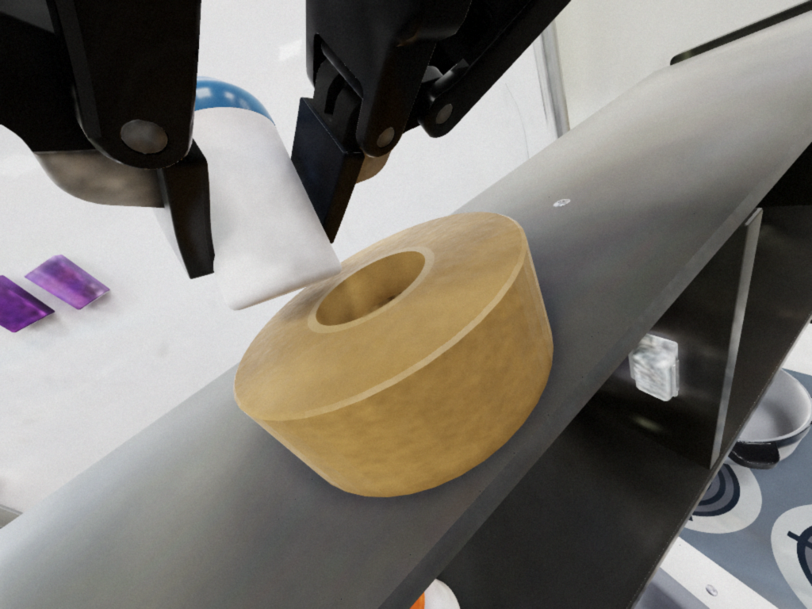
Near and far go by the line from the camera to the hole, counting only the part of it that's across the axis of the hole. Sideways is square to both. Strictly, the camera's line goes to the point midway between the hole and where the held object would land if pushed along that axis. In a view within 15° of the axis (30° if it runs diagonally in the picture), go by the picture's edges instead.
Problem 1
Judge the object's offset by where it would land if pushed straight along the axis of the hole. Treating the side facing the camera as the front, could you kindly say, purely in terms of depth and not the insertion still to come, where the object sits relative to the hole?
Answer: Behind it

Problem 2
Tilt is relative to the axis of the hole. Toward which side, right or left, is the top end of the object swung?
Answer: right

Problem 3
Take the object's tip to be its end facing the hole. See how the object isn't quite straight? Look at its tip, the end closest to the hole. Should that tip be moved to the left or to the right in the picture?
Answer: Right

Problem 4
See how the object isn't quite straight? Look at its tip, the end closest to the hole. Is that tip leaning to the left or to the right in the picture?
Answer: Left

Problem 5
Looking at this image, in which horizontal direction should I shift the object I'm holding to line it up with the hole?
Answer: To the right.

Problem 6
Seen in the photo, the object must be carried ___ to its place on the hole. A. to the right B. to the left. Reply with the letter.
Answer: A

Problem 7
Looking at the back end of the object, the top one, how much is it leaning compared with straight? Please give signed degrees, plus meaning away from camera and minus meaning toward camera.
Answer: +15°

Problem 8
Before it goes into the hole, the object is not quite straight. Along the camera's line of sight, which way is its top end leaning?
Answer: Away from the camera

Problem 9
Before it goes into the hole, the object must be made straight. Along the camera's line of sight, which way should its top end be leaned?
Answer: Toward the camera
